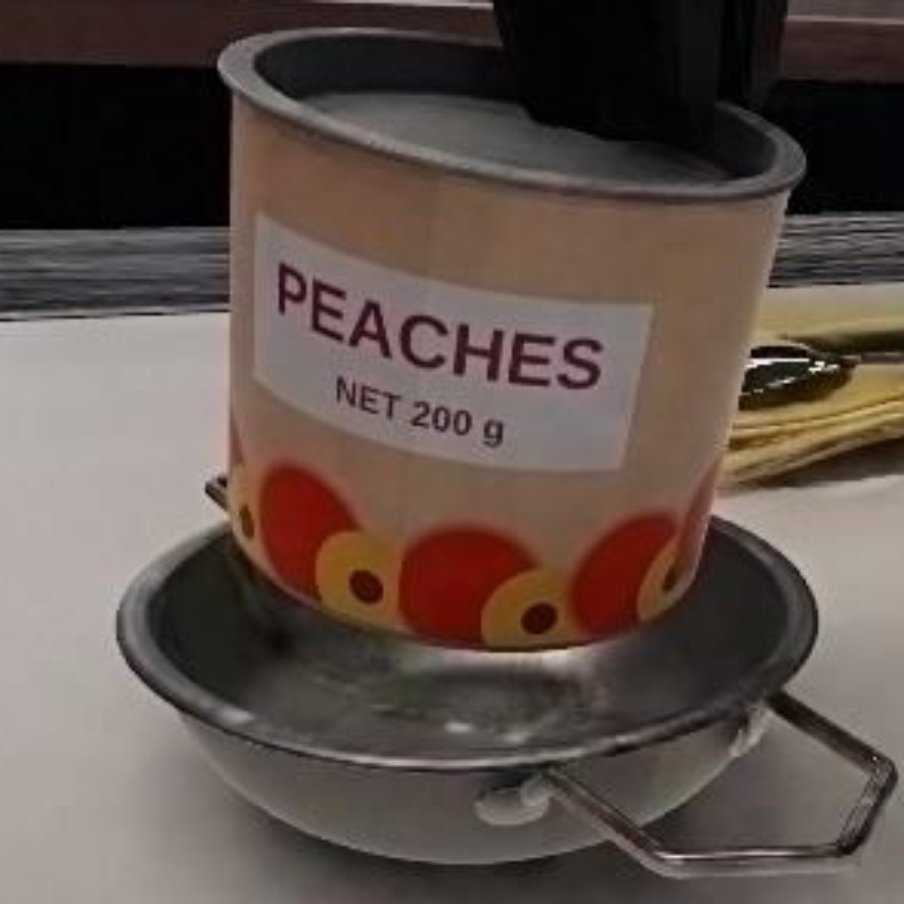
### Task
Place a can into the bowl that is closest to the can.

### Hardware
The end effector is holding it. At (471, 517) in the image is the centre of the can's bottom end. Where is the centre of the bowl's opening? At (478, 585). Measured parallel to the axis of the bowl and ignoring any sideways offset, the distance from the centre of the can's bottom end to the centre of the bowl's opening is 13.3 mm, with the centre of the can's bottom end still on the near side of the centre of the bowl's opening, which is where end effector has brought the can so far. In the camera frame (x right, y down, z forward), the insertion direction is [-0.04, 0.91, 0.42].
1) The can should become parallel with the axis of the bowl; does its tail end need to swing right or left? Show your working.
Leading end at (471, 517)
50 mm back along its center line: (519, 146)
If it were straight, that would be at (466, 129)
The difference has a component of 52.3 px right
At about 8.48 px/mm, that's 52.3 / 8.48 = 6.2 mm
Its tail end leans asin(6.2 / 50) = 7° that way, so its leading end points left
Final answer: left
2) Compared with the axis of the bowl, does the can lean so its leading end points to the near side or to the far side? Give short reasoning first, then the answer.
If it were straight, the can would be seen about 69° from end-on
It's seen about 60° from end-on
Its tail end leans 69 - 60 = 9° to the near side, so its leading end points to the far side
Final answer: far side
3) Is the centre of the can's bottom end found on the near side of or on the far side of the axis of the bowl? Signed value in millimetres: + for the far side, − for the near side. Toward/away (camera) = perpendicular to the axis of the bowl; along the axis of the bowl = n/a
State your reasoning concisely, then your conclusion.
Leading end at (471, 517), bowl at (478, 585)
Gap along the axis ≈ 13.3 mm
Pushed straight in, it lands at (472, 605)
Its miss has a component of 20.1 px to the near side
Scale that way ≈ 2.88 px/mm
Offset = 20.1 / 2.88 = 7.0 mm
Final answer: -7.0
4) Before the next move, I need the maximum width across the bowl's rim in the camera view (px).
634
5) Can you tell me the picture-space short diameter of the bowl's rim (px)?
264
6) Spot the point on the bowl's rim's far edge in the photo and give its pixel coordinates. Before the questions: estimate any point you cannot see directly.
(476, 480)
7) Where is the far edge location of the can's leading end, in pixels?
(474, 415)
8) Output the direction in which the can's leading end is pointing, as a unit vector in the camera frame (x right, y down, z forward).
[-0.18, 0.83, 0.53]
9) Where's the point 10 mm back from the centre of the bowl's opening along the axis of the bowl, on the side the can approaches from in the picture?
(477, 521)
